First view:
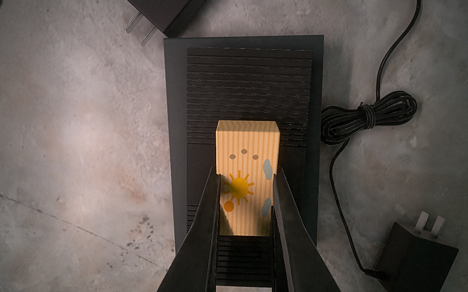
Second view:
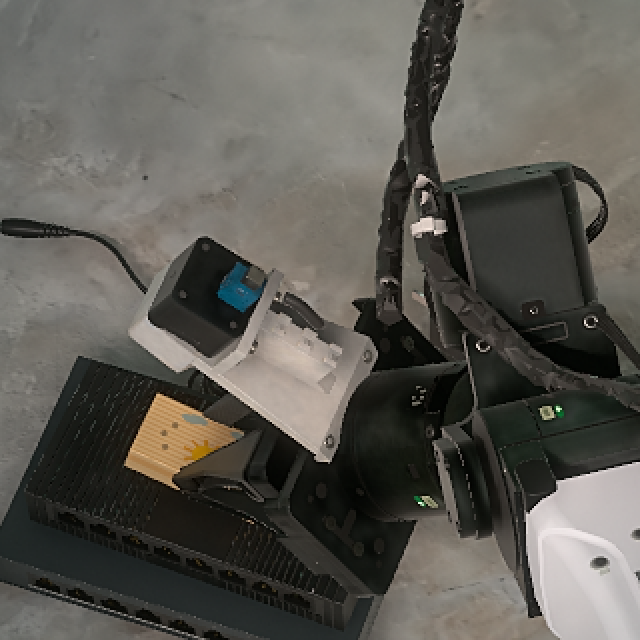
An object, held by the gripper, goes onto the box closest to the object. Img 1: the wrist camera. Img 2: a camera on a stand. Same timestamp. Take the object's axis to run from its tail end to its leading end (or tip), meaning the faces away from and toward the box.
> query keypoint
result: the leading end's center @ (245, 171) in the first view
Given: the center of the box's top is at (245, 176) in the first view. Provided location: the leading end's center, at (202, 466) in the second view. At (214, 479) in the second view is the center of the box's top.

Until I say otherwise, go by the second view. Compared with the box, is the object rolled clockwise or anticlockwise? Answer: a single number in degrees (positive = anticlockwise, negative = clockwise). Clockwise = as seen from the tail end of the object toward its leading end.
1

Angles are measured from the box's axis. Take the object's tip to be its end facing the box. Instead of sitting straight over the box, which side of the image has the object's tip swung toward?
Left

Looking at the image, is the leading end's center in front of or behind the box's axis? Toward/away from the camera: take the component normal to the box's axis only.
behind

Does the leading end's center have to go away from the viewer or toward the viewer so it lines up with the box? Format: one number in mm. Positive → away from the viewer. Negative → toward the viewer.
-2

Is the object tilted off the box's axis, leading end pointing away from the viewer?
yes

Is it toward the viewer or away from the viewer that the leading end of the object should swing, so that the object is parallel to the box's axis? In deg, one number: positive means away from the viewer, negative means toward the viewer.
-7
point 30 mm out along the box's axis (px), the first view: (246, 194)
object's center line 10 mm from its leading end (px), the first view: (245, 181)
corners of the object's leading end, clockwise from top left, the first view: (218, 119), (275, 120), (268, 216), (219, 215)
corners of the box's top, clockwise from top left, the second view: (91, 358), (404, 466), (343, 605), (23, 491)
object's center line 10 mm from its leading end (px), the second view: (206, 456)
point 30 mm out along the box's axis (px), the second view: (211, 444)
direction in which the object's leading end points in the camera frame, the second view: [-0.24, 0.44, 0.87]
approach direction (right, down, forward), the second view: [-0.02, 0.53, 0.85]
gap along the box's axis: 8 mm
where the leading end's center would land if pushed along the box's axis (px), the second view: (203, 475)
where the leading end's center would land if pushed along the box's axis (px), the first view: (245, 168)

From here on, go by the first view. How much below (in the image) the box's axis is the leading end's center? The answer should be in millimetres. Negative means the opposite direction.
-5

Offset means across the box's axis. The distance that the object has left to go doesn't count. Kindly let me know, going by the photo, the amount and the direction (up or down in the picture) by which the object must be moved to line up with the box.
Down, 5 mm
